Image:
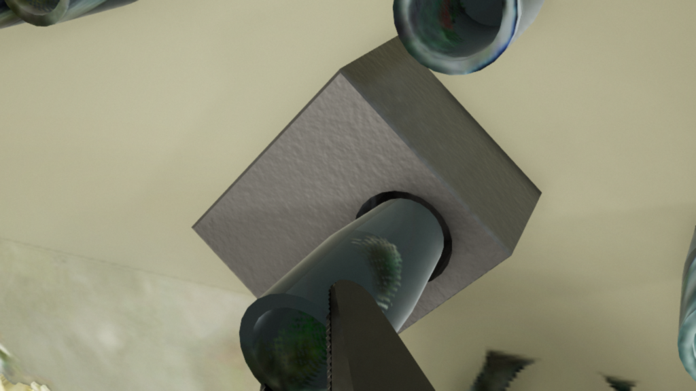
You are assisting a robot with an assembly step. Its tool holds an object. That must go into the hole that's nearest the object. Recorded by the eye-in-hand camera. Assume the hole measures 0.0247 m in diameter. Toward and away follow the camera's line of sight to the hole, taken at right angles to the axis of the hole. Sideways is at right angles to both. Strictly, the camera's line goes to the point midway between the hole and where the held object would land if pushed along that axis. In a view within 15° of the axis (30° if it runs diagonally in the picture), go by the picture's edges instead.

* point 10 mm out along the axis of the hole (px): [386, 257]
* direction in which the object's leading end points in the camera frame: [0.43, -0.35, 0.83]
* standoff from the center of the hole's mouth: 3 mm
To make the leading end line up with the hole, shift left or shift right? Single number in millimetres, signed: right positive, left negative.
0
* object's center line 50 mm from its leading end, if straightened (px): [310, 355]
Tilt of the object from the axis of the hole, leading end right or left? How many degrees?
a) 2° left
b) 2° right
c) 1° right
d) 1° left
b
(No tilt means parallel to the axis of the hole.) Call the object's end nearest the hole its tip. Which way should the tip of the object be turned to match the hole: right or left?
Left
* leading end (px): [405, 235]
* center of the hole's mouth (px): [401, 239]
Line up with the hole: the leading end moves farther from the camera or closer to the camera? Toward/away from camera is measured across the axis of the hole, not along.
farther
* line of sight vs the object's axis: 33°
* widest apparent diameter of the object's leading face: 82 px
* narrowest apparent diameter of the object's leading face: 69 px
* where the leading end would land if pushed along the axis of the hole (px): [409, 230]
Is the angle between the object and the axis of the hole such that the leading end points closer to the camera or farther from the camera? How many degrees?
0°
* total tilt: 2°
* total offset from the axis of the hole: 3 mm
